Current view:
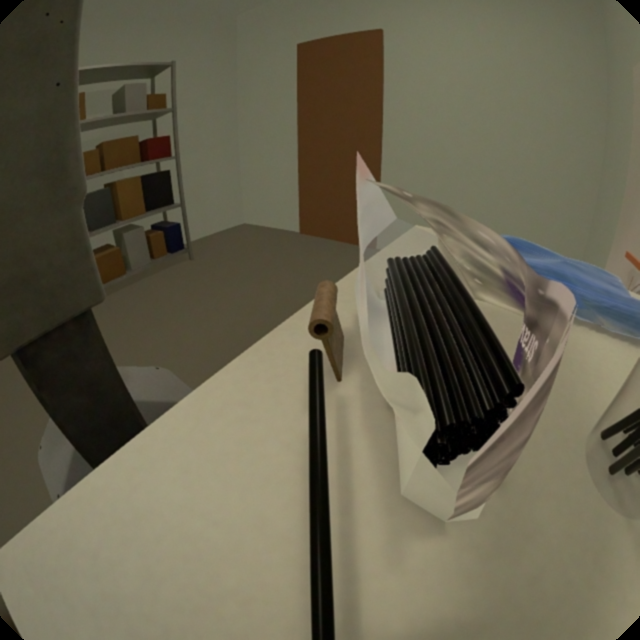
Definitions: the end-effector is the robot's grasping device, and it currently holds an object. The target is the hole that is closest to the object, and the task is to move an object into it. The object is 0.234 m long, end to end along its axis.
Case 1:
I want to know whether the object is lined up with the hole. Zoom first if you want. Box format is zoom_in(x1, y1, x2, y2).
zoom_in(270, 290, 370, 390)
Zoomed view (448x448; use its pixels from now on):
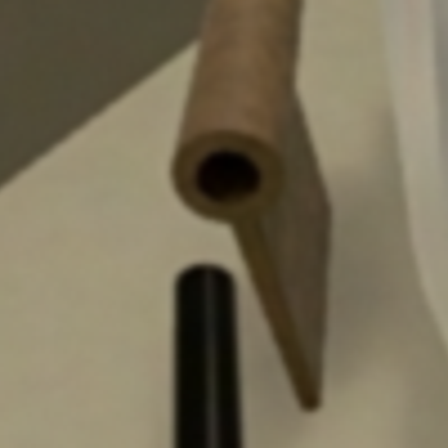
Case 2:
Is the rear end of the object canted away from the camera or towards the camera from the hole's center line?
away
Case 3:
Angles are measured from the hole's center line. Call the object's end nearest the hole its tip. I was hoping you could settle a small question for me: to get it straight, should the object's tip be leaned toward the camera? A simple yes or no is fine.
No
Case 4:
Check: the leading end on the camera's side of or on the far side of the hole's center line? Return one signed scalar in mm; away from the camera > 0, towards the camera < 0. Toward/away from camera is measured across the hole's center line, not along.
1.7
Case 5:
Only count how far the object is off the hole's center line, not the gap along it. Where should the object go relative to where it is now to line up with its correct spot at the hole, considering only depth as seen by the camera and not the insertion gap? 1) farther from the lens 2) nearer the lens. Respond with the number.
2
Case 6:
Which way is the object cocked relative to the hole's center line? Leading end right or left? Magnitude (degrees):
left, 8 degrees
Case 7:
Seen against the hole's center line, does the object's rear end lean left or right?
right
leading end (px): [205, 286]
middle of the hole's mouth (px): [227, 178]
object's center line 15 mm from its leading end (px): [206, 366]
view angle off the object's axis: 44 degrees
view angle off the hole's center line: 35 degrees
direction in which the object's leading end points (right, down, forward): [-0.03, -0.61, 0.79]
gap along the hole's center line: 24.1 mm
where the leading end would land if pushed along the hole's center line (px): [221, 186]
